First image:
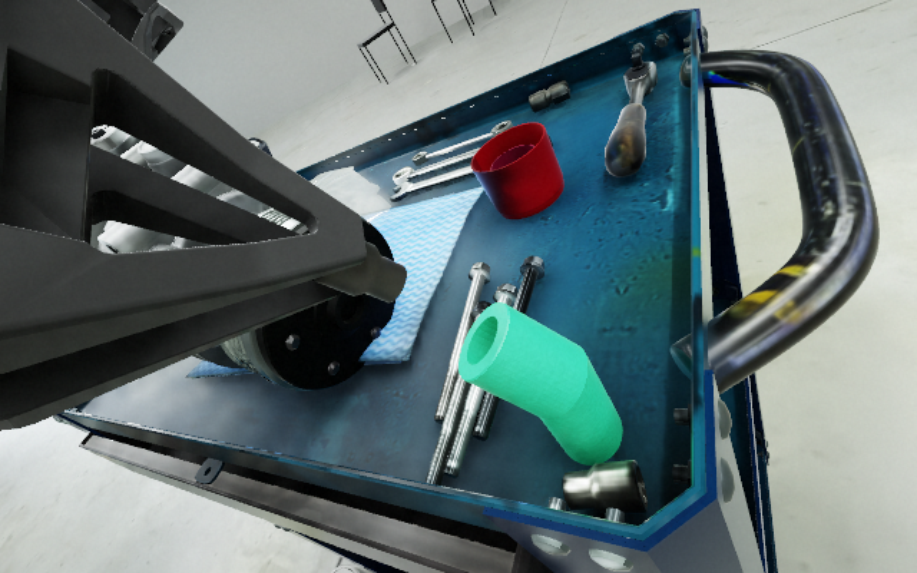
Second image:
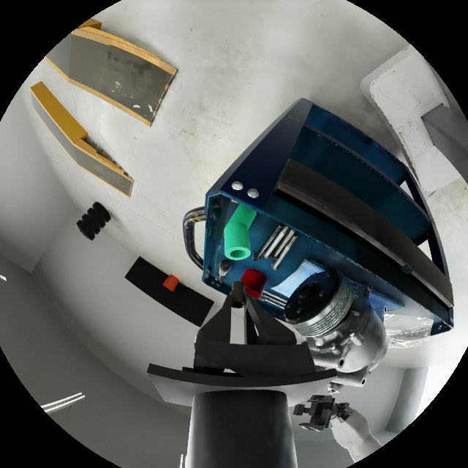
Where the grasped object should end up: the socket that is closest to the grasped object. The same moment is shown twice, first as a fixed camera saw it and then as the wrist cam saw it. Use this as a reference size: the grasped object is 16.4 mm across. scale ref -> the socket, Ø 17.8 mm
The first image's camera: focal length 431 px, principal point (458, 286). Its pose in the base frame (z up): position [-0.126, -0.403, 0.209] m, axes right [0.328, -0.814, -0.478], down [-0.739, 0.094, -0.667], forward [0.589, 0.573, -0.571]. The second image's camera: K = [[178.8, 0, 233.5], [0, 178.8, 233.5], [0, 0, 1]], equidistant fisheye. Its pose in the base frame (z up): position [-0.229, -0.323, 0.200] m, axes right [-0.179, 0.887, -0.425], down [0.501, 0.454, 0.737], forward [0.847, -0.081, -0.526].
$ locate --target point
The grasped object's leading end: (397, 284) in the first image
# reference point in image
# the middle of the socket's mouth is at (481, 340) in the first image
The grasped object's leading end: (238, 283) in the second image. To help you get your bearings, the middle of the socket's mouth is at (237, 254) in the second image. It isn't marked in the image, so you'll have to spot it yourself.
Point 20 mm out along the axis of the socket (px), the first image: (431, 313)
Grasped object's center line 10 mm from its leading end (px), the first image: (368, 272)
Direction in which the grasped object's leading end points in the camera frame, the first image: [0.79, 0.36, 0.49]
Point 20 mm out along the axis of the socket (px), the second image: (239, 270)
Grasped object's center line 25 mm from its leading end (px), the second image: (237, 305)
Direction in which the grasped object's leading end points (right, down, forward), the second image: [0.04, -0.67, 0.74]
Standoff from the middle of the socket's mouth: 34.0 mm
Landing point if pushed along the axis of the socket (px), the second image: (236, 255)
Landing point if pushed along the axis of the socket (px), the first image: (485, 331)
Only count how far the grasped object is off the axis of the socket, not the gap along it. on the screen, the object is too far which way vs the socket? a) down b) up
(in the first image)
b
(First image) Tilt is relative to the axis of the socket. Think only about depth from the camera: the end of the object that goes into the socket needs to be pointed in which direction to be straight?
Toward the camera
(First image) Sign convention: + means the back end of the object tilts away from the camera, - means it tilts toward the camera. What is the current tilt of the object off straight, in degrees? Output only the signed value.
-12
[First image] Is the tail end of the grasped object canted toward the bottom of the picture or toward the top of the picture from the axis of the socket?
Down
